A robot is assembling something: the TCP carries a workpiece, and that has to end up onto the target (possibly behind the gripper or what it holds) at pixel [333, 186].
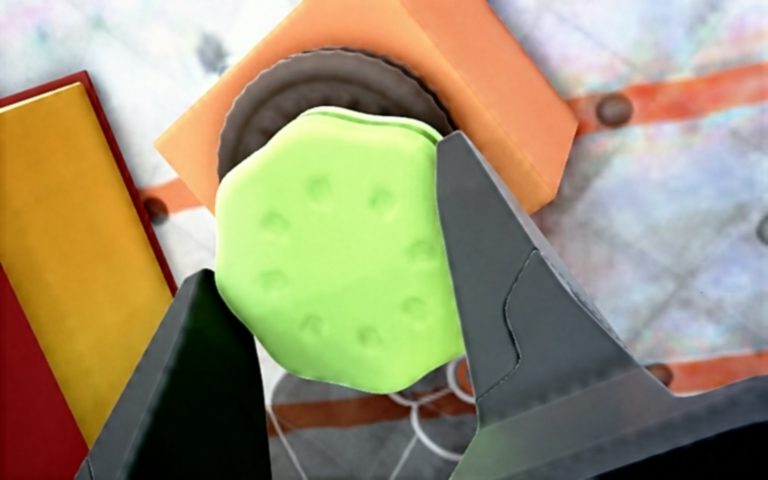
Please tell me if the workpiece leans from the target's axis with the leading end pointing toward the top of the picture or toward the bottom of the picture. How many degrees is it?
Up, 0.5°
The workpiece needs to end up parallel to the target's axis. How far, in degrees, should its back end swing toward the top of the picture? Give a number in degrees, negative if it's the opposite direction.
0.5
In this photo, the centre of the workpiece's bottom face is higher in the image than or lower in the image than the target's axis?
Lower
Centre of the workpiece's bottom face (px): (362, 243)
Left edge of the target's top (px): (214, 176)
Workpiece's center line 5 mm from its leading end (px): (353, 255)
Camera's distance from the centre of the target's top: 16.5 cm
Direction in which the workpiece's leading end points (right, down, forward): [0.24, -0.37, 0.90]
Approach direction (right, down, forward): [0.27, -0.36, 0.89]
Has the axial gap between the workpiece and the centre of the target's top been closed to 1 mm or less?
No
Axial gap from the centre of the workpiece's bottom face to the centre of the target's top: 18.0 mm
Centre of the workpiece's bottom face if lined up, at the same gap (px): (298, 220)
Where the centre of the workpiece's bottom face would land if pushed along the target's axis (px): (390, 207)
